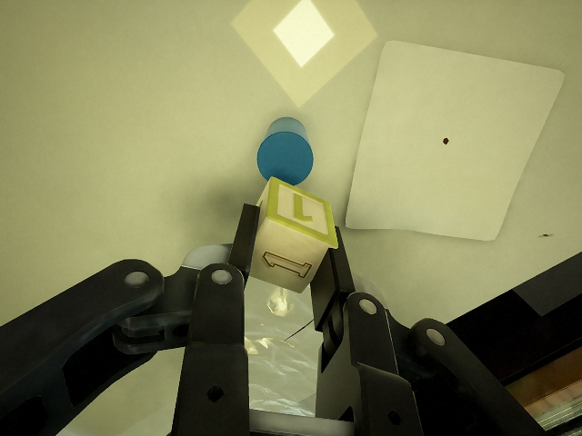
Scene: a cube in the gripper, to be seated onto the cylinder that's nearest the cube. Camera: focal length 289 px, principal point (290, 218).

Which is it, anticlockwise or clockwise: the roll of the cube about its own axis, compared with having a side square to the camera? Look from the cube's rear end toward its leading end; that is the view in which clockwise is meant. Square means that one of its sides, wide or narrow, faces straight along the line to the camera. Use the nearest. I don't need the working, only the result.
clockwise
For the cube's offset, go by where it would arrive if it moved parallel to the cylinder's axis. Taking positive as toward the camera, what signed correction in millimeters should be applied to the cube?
+18.5 mm
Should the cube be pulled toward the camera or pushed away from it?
pulled
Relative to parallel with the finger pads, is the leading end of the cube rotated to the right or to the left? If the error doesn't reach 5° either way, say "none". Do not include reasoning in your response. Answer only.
none
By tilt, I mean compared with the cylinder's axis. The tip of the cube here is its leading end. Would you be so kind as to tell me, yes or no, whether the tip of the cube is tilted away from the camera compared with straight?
No
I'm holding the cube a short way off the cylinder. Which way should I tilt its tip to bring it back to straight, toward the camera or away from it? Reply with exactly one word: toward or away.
away
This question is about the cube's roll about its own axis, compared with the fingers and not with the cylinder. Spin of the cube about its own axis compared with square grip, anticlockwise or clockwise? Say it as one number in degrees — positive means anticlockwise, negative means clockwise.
-10
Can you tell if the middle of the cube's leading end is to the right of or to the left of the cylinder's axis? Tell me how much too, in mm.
1.9 mm right
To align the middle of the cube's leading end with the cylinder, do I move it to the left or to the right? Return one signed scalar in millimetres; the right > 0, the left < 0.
-1.9
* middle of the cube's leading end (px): (286, 214)
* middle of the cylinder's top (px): (285, 160)
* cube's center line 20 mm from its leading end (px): (285, 243)
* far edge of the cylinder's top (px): (283, 187)
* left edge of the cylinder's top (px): (256, 159)
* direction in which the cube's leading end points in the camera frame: [0.01, -0.59, 0.80]
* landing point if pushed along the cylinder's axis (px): (287, 195)
